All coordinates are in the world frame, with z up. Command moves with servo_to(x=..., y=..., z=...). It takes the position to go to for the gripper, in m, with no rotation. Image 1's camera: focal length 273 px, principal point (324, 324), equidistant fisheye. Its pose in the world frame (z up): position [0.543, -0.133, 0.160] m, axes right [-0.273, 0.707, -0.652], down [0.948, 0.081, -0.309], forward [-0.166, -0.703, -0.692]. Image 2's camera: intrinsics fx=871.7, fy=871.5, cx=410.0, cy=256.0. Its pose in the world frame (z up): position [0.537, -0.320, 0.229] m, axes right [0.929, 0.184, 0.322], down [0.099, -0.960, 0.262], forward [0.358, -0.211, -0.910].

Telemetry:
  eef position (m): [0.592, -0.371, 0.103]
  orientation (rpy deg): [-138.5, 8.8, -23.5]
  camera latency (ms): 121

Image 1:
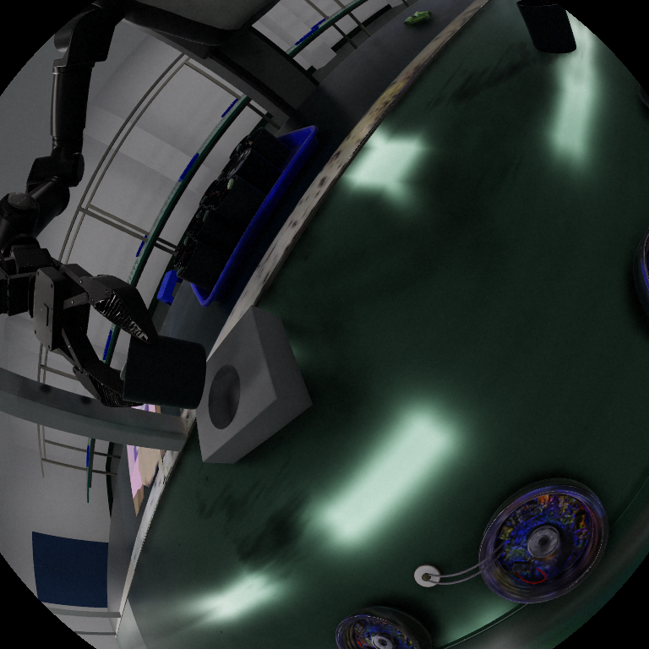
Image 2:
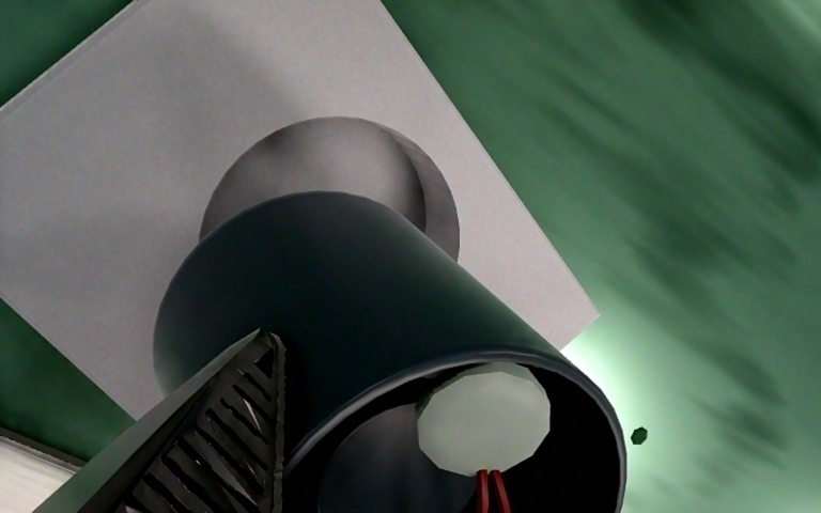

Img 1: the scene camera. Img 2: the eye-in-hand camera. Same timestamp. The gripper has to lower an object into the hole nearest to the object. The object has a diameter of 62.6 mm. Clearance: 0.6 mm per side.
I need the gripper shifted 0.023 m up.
servo_to(x=0.592, y=-0.371, z=0.126)
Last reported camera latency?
121 ms
